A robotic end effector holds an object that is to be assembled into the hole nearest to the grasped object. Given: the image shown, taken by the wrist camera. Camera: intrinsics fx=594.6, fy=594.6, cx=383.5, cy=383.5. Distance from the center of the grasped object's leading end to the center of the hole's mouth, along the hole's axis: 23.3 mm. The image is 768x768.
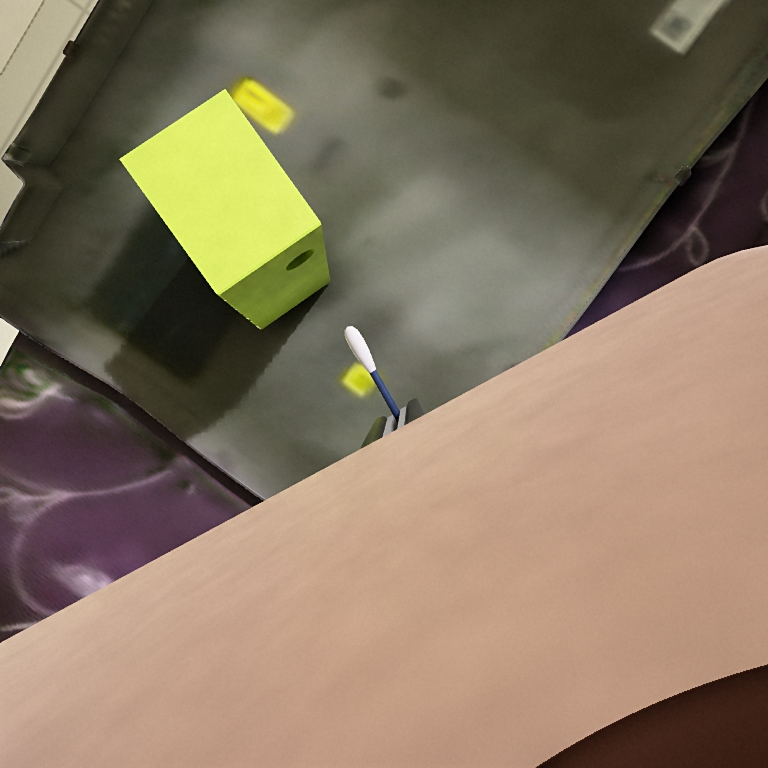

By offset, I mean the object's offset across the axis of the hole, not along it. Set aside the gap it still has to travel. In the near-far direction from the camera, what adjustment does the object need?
Move it nearer the camera.
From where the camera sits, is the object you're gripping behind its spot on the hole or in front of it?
Behind
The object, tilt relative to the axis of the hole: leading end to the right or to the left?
right
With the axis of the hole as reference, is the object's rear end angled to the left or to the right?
left
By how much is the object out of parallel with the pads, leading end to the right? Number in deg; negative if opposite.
0
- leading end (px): [347, 326]
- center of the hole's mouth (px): [300, 260]
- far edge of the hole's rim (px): [302, 263]
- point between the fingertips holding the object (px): [416, 445]
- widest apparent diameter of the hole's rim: 35 px
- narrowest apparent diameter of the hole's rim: 9 px
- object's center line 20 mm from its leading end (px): [380, 385]
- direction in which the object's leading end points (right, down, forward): [-0.49, -0.87, -0.11]
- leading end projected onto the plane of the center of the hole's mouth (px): [300, 261]
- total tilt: 8°
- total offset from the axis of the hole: 2.5 mm
